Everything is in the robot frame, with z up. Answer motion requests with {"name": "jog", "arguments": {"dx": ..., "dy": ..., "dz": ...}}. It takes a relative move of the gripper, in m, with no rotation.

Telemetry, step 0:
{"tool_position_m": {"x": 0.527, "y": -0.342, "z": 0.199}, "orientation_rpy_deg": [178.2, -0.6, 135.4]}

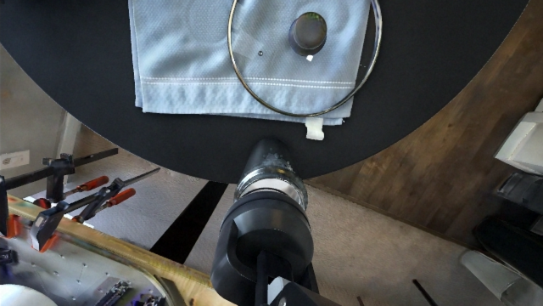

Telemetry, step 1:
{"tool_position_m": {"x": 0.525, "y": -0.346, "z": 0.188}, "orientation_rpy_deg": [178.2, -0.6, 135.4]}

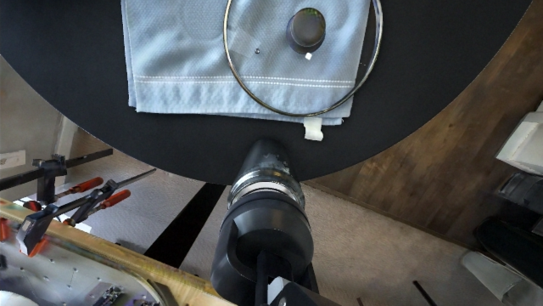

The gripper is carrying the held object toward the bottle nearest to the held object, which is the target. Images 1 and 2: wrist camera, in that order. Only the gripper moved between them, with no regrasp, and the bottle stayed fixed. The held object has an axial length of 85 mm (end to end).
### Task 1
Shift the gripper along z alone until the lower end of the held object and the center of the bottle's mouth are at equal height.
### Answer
{"name": "jog", "arguments": {"dx": 0.000, "dy": 0.000, "dz": -0.002}}
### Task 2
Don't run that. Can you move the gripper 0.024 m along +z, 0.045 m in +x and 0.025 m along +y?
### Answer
{"name": "jog", "arguments": {"dx": 0.045, "dy": 0.025, "dz": 0.024}}
